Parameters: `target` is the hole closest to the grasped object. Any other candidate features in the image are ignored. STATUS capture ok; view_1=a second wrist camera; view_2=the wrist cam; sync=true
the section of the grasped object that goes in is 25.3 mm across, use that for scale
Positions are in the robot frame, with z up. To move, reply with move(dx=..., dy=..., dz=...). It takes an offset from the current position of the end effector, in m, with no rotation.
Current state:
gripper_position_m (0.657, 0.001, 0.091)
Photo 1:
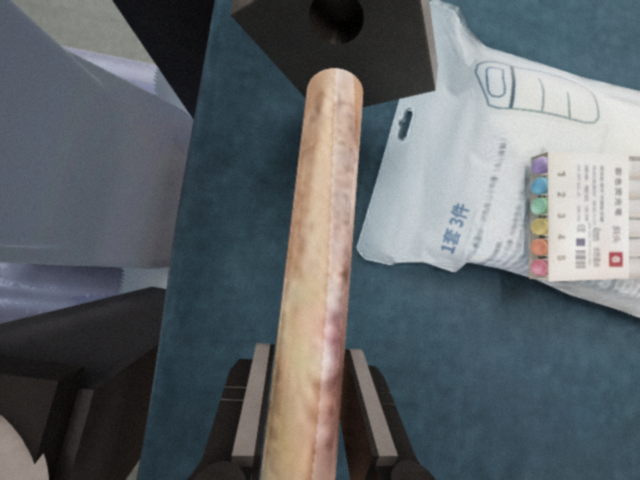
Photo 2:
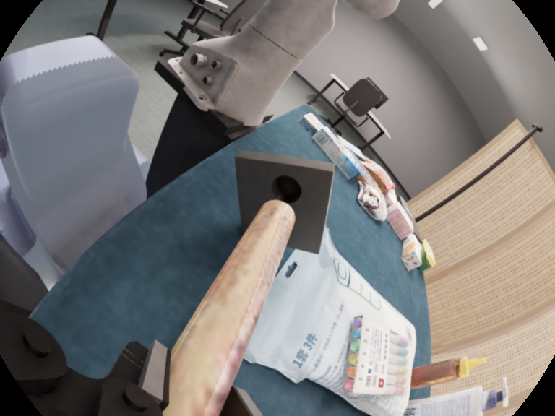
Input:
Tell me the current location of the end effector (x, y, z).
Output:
(0.657, 0.001, 0.091)
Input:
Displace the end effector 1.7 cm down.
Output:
move(dx=0.000, dy=0.000, dz=-0.017)
